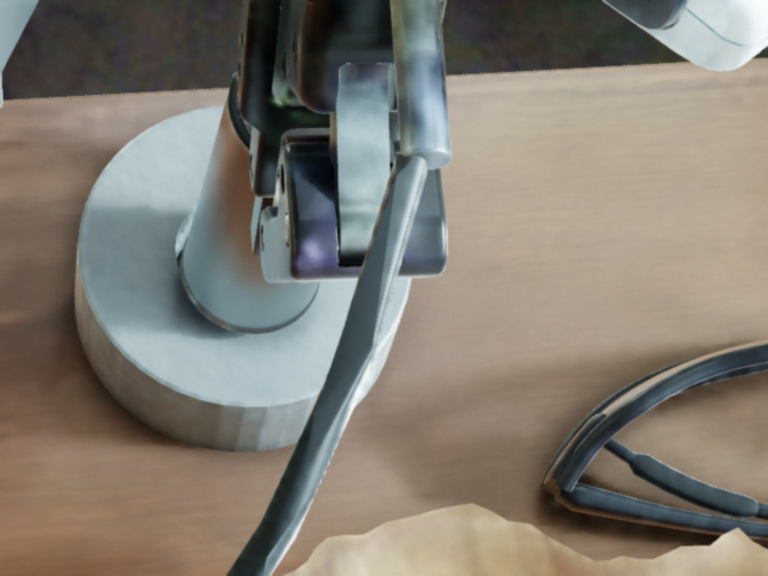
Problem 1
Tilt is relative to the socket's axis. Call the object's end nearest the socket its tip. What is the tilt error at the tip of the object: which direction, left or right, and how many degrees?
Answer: Left, 3.0°
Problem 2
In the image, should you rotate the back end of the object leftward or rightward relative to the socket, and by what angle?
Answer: Leftward, 3.0°
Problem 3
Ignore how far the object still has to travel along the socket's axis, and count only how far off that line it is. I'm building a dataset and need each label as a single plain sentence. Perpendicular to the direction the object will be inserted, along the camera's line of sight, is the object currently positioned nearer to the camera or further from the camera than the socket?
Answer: It is positioned nearer to the camera.
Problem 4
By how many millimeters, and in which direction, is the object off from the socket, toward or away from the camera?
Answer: 7 mm toward the camera
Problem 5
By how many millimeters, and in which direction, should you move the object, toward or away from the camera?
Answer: 7 mm away from the camera
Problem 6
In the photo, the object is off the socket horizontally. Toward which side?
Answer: The right side
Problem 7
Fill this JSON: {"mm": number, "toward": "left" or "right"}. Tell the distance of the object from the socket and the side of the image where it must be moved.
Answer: {"mm": 2, "toward": "left"}
